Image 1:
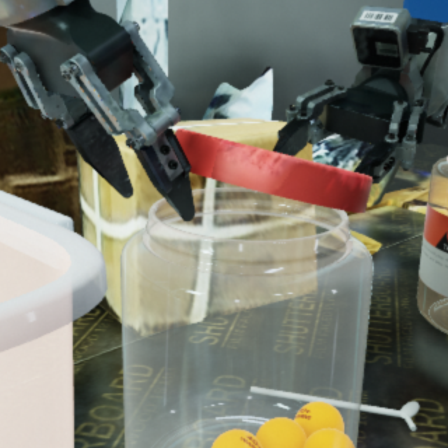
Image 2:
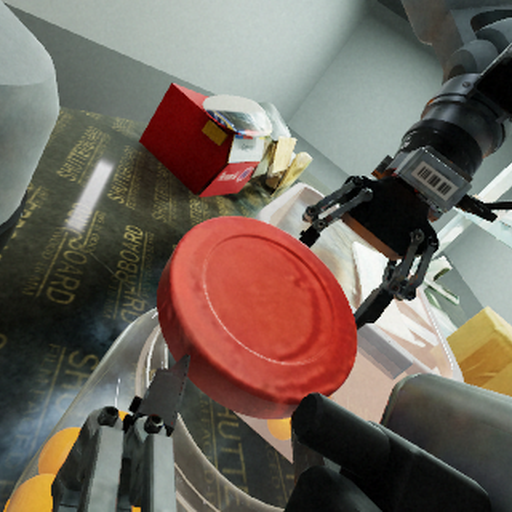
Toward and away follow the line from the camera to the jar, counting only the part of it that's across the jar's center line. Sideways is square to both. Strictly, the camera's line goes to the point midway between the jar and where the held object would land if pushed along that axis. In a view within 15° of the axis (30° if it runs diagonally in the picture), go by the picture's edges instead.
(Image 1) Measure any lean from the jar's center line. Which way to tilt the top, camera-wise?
Toward the camera.

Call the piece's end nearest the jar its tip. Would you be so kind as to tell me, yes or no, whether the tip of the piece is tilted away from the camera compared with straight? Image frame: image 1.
No

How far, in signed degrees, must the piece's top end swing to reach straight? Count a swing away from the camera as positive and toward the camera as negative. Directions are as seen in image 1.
-11°

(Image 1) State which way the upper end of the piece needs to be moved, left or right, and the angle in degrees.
Left, 12 degrees

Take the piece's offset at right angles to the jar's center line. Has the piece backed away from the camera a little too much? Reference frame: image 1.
No

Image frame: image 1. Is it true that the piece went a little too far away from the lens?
No

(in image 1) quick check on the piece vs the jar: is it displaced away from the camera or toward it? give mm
toward the camera, 33 mm

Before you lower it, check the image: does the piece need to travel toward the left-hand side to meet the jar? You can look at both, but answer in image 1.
Yes

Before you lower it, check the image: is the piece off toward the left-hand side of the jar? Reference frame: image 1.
No
